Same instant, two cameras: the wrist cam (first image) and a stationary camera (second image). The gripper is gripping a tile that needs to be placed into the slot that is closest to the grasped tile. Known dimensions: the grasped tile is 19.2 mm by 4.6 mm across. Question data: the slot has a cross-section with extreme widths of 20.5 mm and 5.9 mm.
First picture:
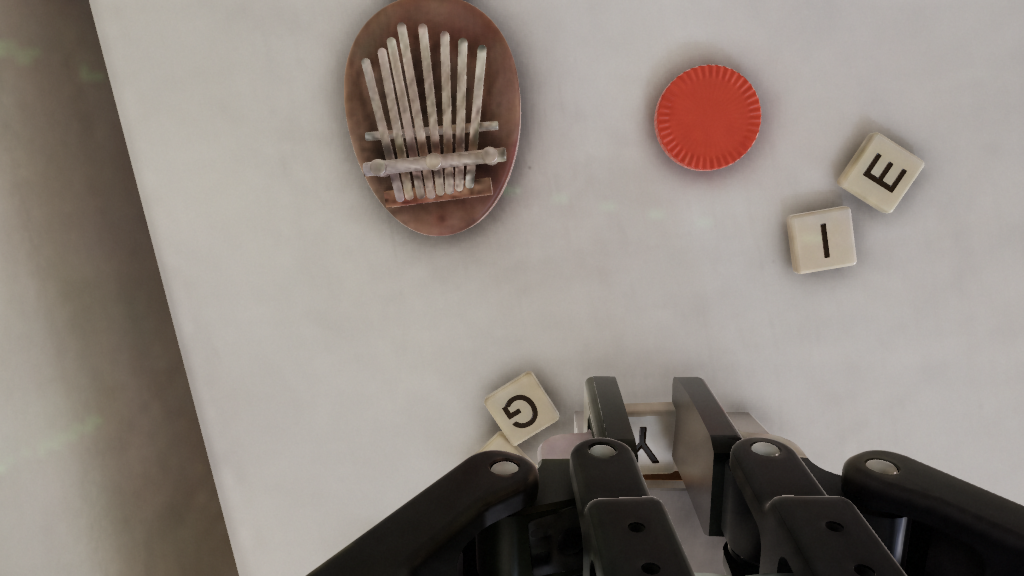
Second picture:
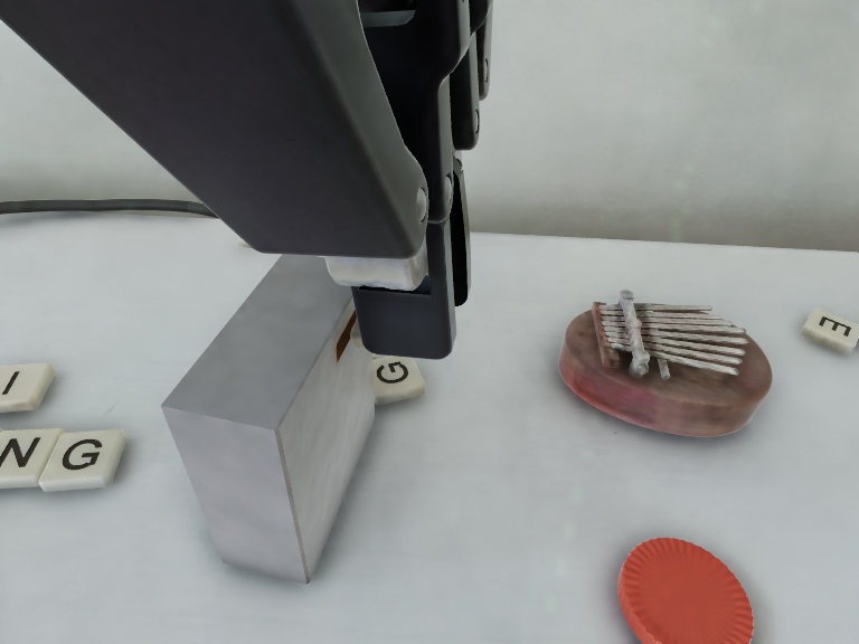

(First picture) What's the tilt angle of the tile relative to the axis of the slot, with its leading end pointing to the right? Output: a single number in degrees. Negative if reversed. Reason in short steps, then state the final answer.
Leading end at [636, 470]
10 mm back along its center line: [639, 438]
If it were straight, that would be at [637, 433]
The difference has a component of 1.9 px to the right
At about 4.01 px/mm, that's 1.9 / 4.01 = 0.5 mm
Its back end leans asin(0.5 / 10) = 3° that way, so its leading end points to the left
Answer: -3
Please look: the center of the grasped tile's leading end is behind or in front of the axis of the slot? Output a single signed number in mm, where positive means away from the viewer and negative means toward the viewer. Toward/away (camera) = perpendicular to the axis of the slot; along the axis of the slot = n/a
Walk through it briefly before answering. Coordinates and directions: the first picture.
The first picture: leading end at [636, 470], slot at [652, 475]
The second picture: leading end at [361, 315], slot at [350, 328]
Let g be the gap along the axis, d the offset away from the first picture's camera, and s the offset to the right in the first picture
s ≈ -4.0 mm
In the first picture it looks 0.8 mm out along the axis: 0.93 g + 0.37 d = 0.8
In the second picture it looks -3.7 mm across the axis (down is positive): 0.83 d + 0.55 s = -3.7
Solving: g = 1.6 mm, d = -1.8 mm
Answer: -1.8
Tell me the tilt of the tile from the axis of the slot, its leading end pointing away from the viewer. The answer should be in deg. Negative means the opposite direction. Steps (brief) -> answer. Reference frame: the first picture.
If it were straight, the tile would be seen about 68° from end-on
It's seen about 53° from end-on
Its back end leans 68 - 53 = 15° toward the viewer, so its leading end points away from the viewer
Answer: +15
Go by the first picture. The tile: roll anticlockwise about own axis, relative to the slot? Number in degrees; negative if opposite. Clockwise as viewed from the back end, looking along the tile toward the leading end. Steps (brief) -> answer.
Across its leading end, its midline runs from [600, 472] to [673, 469]
Matched to the slot, that would run from [599, 470] to [674, 471]
So it's rolled about 5° anticlockwise
Answer: +5
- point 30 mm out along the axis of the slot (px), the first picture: [654, 362]
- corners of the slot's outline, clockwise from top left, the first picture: [611, 470], [690, 471], [695, 480], [614, 479]
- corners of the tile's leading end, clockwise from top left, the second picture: [368, 285], [374, 298], [353, 348], [347, 335]
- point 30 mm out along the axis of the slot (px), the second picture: [464, 349]
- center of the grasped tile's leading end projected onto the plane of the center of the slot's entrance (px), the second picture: [355, 314]
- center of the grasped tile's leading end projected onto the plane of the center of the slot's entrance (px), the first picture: [636, 476]
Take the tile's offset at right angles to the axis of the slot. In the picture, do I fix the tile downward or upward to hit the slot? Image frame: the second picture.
Fix it downward in the picture.
